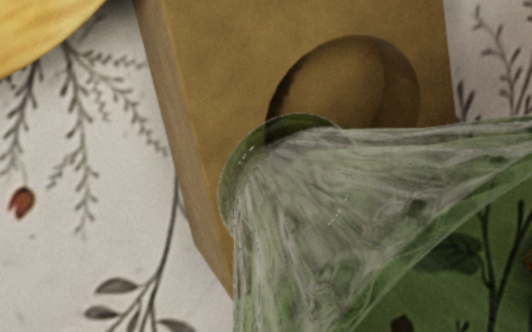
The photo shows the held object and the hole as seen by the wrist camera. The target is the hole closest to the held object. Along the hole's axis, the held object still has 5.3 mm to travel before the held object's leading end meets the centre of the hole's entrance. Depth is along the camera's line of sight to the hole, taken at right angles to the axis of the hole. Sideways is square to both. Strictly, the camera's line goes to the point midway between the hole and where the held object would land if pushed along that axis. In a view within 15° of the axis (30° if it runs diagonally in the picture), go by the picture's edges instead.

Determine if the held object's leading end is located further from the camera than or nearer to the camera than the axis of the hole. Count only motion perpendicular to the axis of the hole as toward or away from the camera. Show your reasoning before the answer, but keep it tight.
Leading end at [286, 182], hole at [344, 119]
Gap along the axis ≈ 5.3 mm
Pushed straight in, it lands at [274, 170]
Its miss has a component of 19.1 px nearer to the camera
Scale that way ≈ 4.01 px/mm
Offset = 19.1 / 4.01 = 4.8 mm
So: Nearer
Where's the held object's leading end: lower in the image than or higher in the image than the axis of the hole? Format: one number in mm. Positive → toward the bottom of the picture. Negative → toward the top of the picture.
17.2
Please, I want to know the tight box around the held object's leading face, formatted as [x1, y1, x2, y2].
[216, 111, 353, 250]
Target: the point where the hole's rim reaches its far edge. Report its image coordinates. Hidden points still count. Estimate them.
[395, 165]
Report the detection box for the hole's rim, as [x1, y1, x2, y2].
[264, 34, 420, 198]
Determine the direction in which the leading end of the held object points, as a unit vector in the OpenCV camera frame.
[-0.33, -0.27, 0.91]
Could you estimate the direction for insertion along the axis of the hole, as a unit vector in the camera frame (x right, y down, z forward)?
[-0.33, -0.27, 0.90]
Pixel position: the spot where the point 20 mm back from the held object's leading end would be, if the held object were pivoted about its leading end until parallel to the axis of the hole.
[337, 233]
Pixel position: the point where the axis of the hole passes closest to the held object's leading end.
[358, 129]
